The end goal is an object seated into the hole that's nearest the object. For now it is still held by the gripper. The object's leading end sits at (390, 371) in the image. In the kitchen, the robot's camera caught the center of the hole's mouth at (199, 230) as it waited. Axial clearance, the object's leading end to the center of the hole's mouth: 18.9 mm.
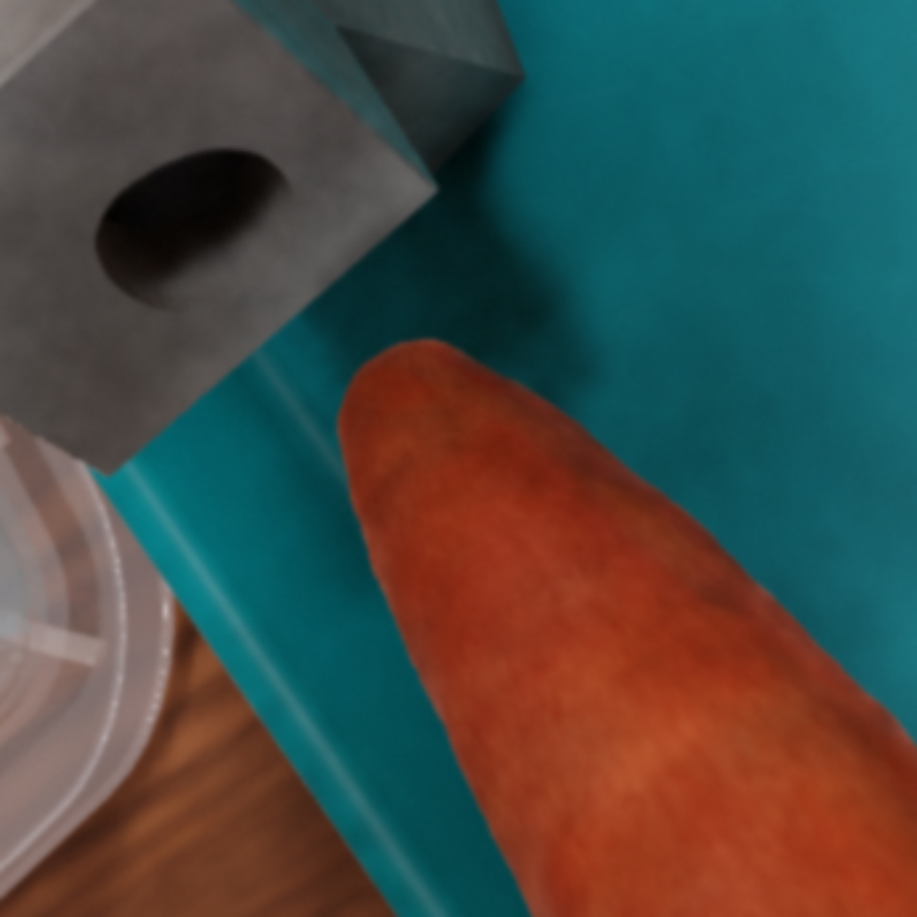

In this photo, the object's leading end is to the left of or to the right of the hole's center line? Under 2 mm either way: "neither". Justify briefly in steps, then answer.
Leading end at (390, 371), hole at (199, 230)
Gap along the axis ≈ 18.9 mm
Pushed straight in, it lands at (297, 205)
Its miss has a component of 98.5 px right
Scale that way ≈ 14.71 px/mm
Offset = 98.5 / 14.71 = 6.7 mm
Answer: Right
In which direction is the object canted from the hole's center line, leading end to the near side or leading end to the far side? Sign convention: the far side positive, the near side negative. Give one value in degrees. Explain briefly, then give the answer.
Leading end at (390, 371)
30 mm back along its center line: (588, 681)
If it were straight, that would be at (580, 711)
The difference has a component of 21.2 px to the near side
At about 10.62 px/mm, that's 21.2 / 10.62 = 2.0 mm
Its tail end leans asin(2.0 / 30) = 4° that way, so its leading end points to the far side
Answer: 4
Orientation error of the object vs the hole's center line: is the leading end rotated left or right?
Left
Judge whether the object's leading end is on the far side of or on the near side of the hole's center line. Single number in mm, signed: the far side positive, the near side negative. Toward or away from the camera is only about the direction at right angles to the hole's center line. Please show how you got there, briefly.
Leading end at (390, 371), hole at (199, 230)
Gap along the axis ≈ 18.9 mm
Pushed straight in, it lands at (297, 205)
Its miss has a component of 19.9 px to the far side
Scale that way ≈ 11.63 px/mm
Offset = 19.9 / 11.63 = 1.7 mm
Answer: 1.7
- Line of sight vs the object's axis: 41°
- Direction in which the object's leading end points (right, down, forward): [-0.48, -0.59, 0.66]
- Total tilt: 4°
